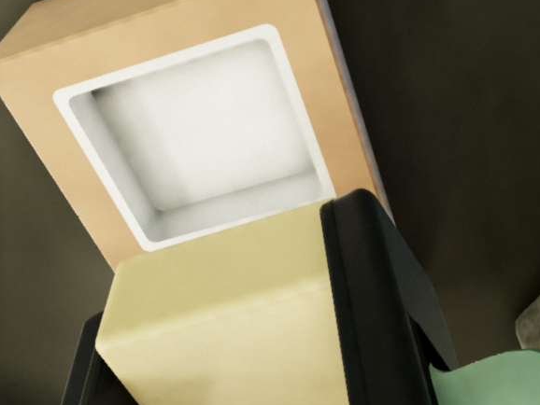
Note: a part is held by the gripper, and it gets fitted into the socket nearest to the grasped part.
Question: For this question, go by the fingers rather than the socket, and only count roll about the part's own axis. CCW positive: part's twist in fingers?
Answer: -9°
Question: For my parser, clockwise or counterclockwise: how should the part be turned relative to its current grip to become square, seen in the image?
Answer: counterclockwise
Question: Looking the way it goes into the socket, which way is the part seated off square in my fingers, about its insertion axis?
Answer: Clockwise
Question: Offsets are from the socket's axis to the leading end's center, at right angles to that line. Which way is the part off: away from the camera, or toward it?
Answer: away
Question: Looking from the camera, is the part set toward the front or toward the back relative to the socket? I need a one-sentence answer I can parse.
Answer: It is set toward the back.
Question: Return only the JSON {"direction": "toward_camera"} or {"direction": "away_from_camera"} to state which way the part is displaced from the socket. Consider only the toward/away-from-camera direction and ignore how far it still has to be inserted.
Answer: {"direction": "away_from_camera"}
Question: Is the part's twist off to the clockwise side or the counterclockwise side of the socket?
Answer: counterclockwise
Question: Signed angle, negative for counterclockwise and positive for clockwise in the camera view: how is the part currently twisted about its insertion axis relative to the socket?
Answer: -2°
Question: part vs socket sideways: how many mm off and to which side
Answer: 12 mm, right
